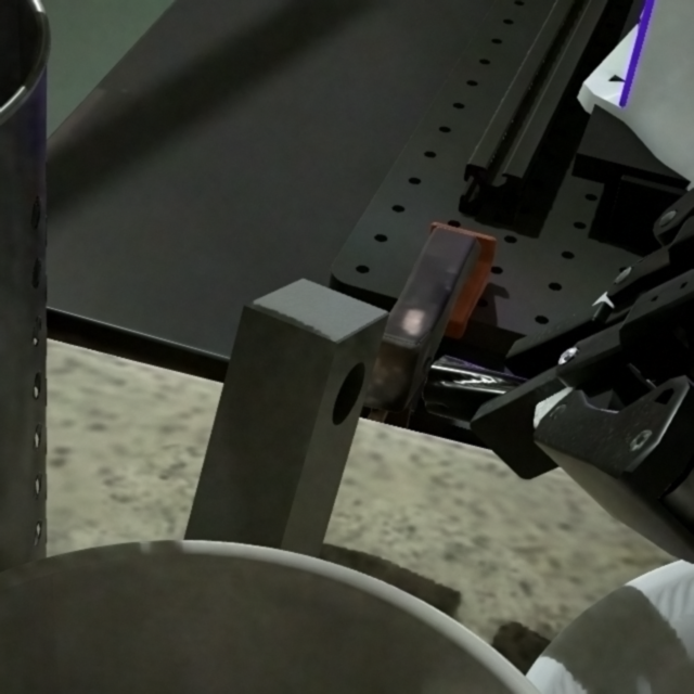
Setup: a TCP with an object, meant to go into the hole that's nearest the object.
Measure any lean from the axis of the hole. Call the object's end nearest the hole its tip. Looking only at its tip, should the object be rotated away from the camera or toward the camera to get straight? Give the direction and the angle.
Toward the camera, 10°
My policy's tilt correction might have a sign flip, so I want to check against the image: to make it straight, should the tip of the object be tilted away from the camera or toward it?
The tip should be tilted toward the camera.
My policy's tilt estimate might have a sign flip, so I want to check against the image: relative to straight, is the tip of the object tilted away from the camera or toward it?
The tip is tilted away from the camera.
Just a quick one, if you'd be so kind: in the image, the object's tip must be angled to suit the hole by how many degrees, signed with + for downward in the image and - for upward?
-5°
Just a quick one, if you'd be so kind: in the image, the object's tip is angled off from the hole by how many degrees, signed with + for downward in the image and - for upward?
+5°
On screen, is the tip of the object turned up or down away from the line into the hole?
down
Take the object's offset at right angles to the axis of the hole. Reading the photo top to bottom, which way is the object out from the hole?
Toward the top
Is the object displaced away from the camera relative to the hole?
Yes
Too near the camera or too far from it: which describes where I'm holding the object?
Too far from it.
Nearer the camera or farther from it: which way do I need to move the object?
Nearer the camera.
